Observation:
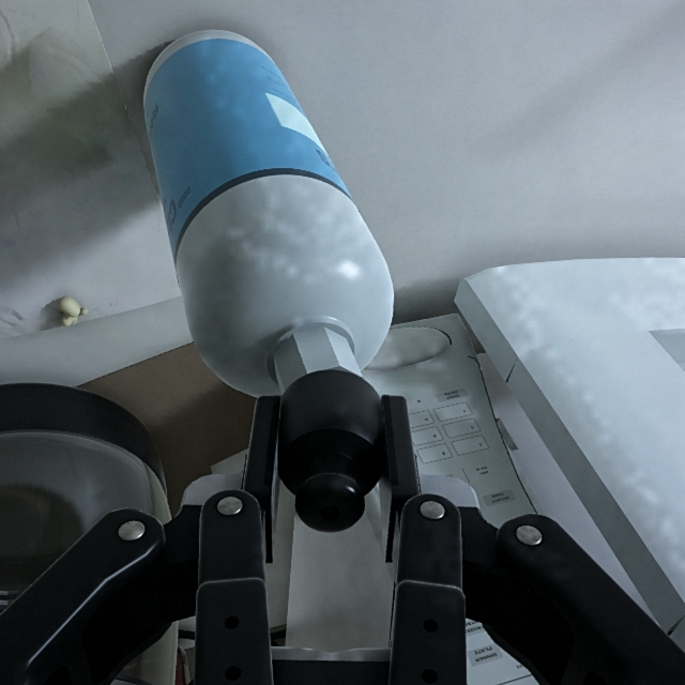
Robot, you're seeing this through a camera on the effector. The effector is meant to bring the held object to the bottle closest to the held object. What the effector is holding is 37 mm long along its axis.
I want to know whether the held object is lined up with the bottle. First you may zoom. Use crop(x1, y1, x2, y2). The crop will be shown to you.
crop(230, 300, 480, 550)
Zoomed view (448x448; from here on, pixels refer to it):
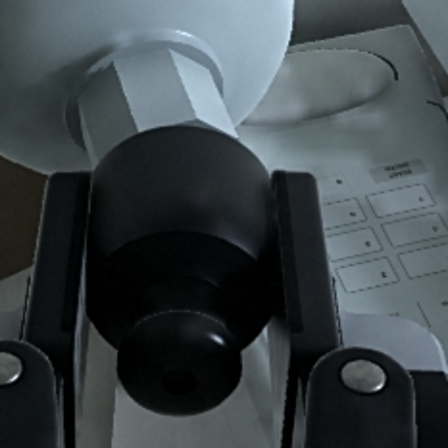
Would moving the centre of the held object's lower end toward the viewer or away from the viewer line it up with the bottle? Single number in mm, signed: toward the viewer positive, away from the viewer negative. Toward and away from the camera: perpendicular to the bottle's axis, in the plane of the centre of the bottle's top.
0.0
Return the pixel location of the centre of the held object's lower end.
x=180, y=198
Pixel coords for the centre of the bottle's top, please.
x=172, y=174
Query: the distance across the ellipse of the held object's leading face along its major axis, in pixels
188 px
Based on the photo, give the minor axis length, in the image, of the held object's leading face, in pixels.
148 px
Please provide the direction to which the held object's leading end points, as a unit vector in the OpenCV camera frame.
[-0.01, -0.54, 0.84]
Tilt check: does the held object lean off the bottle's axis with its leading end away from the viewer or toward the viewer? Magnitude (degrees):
Away, 14 degrees
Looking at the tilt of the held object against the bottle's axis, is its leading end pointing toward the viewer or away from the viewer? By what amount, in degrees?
Away, 14 degrees
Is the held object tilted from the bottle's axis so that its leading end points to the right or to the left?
Right
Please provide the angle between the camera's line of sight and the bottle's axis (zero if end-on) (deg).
49 degrees
